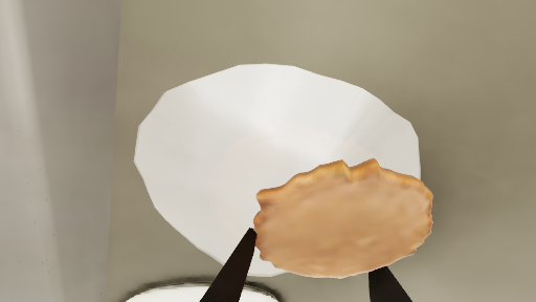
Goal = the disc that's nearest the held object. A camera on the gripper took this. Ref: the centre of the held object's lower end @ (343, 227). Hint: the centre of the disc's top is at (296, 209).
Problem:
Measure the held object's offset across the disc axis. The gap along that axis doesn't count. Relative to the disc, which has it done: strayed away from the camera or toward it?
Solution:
away
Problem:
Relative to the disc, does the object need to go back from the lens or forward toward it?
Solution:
Forward toward the lens, 10.5 mm.
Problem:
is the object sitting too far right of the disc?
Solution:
yes
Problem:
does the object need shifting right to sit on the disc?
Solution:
no
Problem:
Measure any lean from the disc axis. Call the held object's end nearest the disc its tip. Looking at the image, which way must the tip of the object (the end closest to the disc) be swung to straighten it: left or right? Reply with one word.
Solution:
left
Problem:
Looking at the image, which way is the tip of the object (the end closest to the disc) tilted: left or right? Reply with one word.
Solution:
right
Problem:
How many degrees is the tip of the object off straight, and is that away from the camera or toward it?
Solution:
4.5°, toward the camera
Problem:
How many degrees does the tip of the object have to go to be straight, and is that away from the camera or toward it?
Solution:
4.5°, away from the camera
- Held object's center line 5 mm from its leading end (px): (344, 236)
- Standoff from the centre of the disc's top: 0.0068 m
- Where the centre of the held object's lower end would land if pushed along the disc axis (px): (341, 217)
